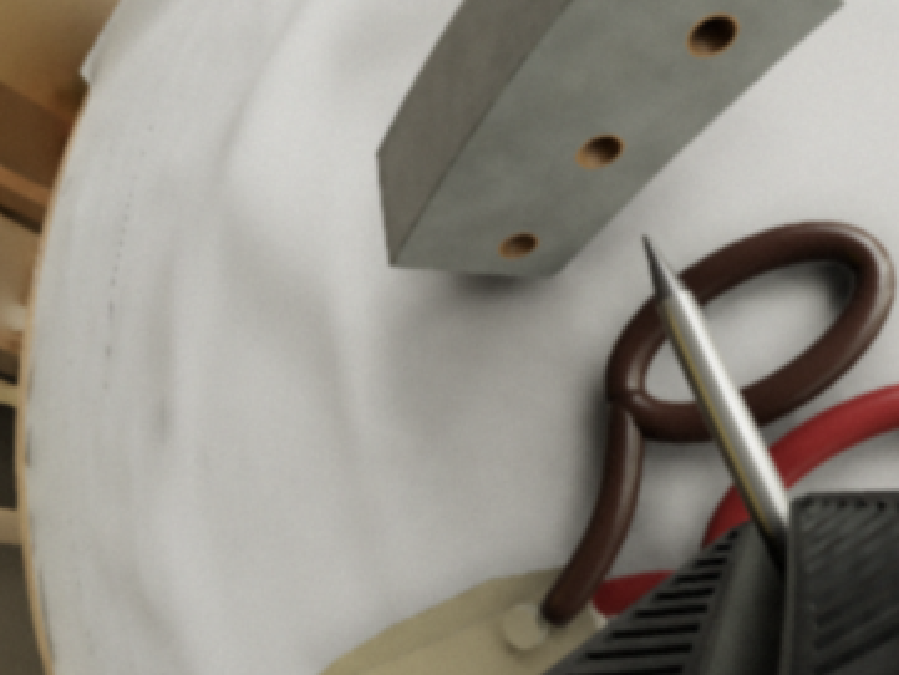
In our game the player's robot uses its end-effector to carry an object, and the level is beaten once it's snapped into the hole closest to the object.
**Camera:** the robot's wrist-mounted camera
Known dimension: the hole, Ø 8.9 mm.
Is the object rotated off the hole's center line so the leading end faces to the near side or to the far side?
near side

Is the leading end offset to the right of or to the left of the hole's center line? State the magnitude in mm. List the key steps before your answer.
Leading end at (644,233), hole at (600,152)
Gap along the axis ≈ 21.4 mm
Pushed straight in, it lands at (609,148)
Its miss has a component of 9.4 px right
Scale that way ≈ 4.98 px/mm
Offset = 9.4 / 4.98 = 1.9 mm
=> 1.9 mm right

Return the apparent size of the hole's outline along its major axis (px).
44

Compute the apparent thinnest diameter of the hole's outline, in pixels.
27

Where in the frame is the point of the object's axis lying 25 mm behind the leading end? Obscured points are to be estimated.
(699,357)

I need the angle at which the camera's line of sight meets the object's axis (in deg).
66

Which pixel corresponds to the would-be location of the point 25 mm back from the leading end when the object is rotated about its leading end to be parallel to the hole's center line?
(697,355)
